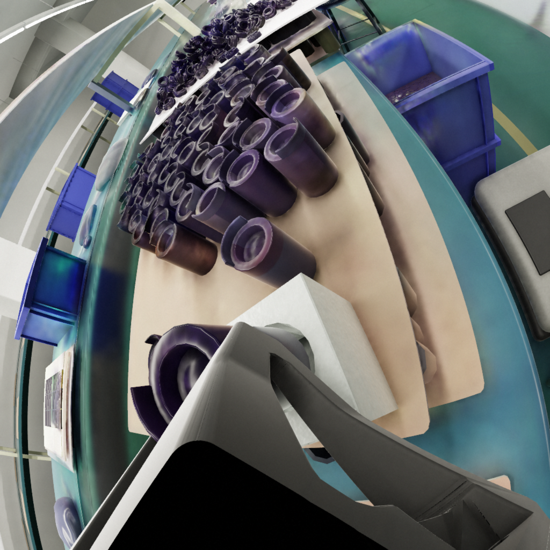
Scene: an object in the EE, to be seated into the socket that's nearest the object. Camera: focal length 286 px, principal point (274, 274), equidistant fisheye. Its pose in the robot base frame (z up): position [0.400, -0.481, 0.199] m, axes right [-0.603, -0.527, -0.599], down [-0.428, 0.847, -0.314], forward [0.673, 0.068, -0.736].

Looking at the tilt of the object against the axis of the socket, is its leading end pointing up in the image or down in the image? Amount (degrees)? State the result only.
up, 9.4°
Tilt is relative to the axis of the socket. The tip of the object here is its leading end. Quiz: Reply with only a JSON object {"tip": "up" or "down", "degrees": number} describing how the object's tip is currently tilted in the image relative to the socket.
{"tip": "up", "degrees": 9.4}
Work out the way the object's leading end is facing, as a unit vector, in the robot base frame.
[0.24, -0.04, -0.97]
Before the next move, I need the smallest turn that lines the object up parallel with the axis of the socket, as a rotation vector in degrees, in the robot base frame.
[2, 14, 0]
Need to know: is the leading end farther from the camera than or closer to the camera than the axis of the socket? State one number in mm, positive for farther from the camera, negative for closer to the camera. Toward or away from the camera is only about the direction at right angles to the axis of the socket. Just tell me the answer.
-1.9
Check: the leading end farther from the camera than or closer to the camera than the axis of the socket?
closer
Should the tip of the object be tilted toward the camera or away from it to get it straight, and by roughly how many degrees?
Toward the camera, 10.4°
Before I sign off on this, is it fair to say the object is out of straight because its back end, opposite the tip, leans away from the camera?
No
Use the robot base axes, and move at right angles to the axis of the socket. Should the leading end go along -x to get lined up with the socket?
no
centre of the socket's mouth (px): (273, 368)
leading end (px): (271, 368)
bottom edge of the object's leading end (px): (270, 409)
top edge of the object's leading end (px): (272, 326)
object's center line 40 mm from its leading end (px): (194, 385)
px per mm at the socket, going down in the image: 2.6
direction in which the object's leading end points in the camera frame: [0.46, 0.17, 0.87]
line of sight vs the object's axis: 28.8°
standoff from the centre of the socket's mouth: 3.8 mm
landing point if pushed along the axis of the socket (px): (277, 369)
